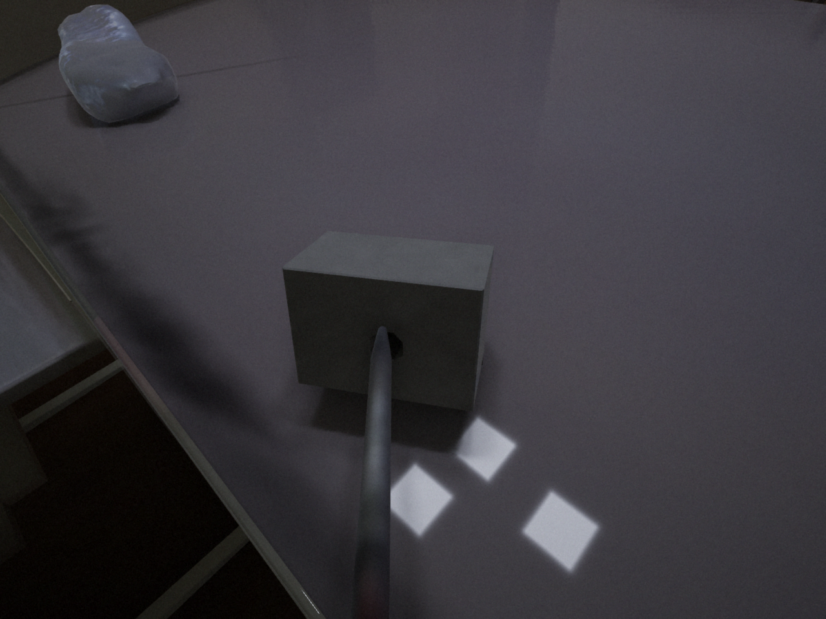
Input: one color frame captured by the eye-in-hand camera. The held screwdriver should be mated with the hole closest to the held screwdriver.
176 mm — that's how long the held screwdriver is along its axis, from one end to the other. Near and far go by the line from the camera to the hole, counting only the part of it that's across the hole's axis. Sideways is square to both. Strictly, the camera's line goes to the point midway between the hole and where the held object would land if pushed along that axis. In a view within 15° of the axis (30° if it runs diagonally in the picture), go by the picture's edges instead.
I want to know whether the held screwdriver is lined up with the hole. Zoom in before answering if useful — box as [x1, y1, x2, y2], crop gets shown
[280, 250, 410, 380]
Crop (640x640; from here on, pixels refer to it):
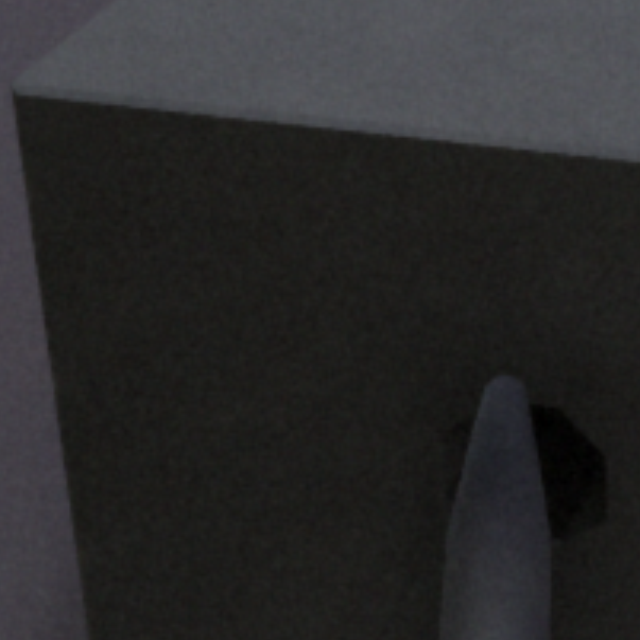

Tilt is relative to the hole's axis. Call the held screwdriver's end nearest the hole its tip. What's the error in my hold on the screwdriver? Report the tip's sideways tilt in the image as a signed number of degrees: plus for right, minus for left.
-14.6°

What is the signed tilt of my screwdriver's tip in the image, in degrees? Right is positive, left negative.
-14.6°

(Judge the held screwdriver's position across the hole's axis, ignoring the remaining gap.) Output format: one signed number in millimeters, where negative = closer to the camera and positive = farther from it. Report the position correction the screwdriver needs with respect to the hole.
8.5

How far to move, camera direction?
8.5 mm away from the camera.

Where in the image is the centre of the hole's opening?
[525, 477]

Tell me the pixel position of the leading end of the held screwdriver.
[505, 389]

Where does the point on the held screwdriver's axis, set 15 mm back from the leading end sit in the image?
[500, 522]

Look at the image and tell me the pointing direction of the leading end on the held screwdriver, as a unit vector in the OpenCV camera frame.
[-0.04, -0.49, 0.87]

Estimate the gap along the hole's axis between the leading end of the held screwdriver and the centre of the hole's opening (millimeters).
4.0

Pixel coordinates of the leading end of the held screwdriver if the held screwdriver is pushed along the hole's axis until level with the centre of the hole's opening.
[522, 360]

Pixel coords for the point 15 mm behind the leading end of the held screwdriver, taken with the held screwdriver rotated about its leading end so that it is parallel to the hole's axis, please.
[432, 514]

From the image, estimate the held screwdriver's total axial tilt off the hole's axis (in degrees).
15.8
